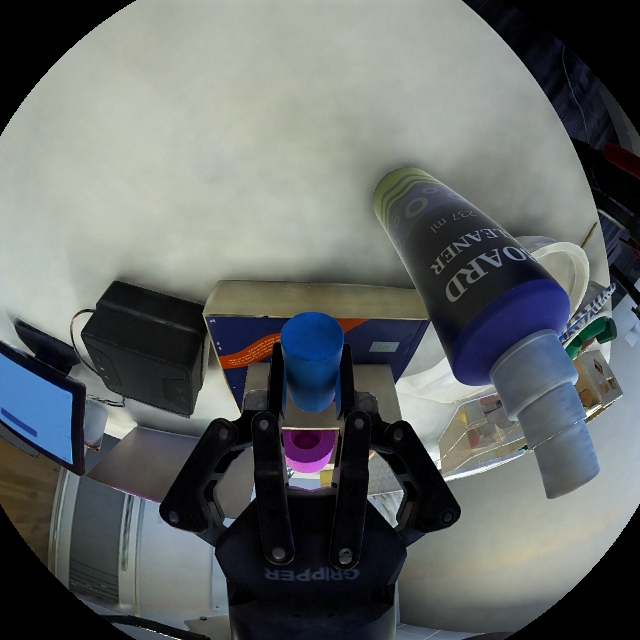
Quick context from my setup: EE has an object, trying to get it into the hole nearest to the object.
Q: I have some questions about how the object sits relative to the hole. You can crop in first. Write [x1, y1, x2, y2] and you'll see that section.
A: [230, 270, 430, 470]
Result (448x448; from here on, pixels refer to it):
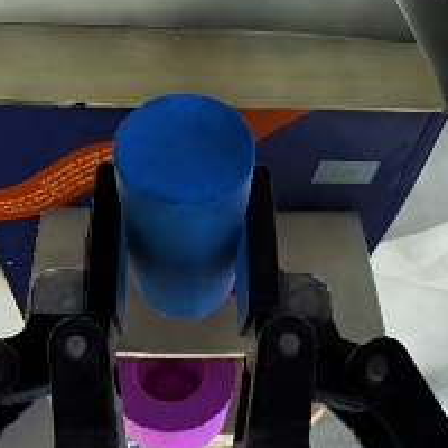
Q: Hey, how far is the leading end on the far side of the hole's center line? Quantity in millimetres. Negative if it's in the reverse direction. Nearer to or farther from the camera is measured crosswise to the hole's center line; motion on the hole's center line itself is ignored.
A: -5
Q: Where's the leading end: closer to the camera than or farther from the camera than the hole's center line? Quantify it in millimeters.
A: Closer, 5 mm
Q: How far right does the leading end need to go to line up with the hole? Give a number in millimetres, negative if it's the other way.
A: -6
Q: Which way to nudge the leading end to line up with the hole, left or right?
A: Left
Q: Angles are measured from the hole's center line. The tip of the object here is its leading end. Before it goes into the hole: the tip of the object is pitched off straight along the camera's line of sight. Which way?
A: Away from the lens
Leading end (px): (184, 272)
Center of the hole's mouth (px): (170, 369)
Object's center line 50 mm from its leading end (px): (183, 171)
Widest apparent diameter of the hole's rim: 69 px
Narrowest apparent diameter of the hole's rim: 64 px
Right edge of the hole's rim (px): (205, 368)
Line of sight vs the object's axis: 26°
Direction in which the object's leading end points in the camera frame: [-0.02, 0.66, 0.75]
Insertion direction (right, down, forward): [-0.03, 0.70, 0.71]
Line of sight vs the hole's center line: 19°
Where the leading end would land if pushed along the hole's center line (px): (183, 379)
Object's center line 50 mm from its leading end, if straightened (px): (186, 162)
